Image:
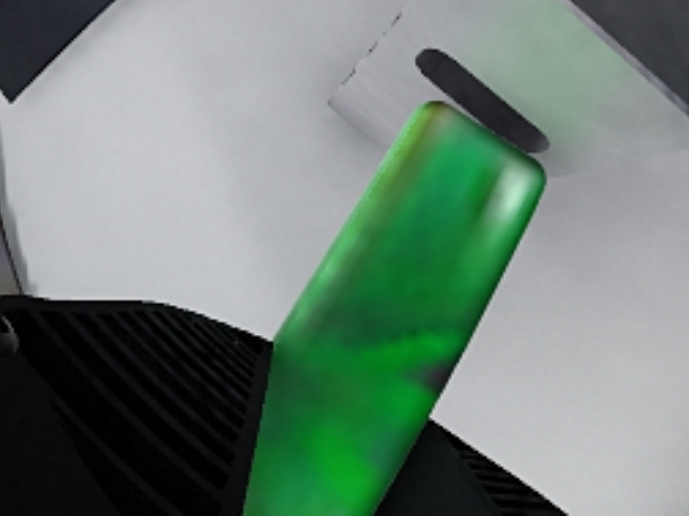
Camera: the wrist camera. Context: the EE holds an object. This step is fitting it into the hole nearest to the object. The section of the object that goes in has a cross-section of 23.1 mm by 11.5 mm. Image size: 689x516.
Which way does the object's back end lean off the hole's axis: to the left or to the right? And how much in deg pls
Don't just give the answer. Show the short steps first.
Leading end at (486, 135)
50 mm back along its center line: (315, 426)
If it were straight, that would be at (288, 405)
The difference has a component of 33.2 px to the right
At about 7.49 px/mm, that's 33.2 / 7.49 = 4.4 mm
Its back end leans asin(4.4 / 50) = 5° that way, so its leading end points to the left
Answer: 5 degrees right
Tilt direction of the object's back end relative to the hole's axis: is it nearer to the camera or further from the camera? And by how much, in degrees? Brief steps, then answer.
If it were straight, the object would be seen about 70° from end-on
It's seen about 67° from end-on
Its back end leans 70 - 67 = 3° nearer to the camera, so its leading end points further from the camera
Answer: 3 degrees nearer
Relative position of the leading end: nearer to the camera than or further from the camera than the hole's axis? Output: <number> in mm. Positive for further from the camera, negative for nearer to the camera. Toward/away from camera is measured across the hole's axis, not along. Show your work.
Leading end at (486, 135), hole at (481, 103)
Gap along the axis ≈ 2.2 mm
Pushed straight in, it lands at (493, 124)
Its miss has a component of 10.1 px further from the camera
Scale that way ≈ 2.46 px/mm
Offset = 10.1 / 2.46 = 4.1 mm
Answer: 4.1
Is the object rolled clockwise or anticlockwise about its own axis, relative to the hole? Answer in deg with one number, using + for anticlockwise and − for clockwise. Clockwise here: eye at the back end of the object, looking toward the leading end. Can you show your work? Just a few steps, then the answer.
Across its leading end, its midline runs from (428, 98) to (542, 171)
Matched to the hole, that would run from (430, 96) to (539, 172)
So it's rolled about 6° anticlockwise
Answer: 6
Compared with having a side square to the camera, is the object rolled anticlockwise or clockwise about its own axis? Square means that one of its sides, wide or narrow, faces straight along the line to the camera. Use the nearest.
Clockwise
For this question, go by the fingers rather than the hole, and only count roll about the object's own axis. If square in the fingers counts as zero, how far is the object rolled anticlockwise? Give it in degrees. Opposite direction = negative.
7
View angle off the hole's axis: 67 degrees
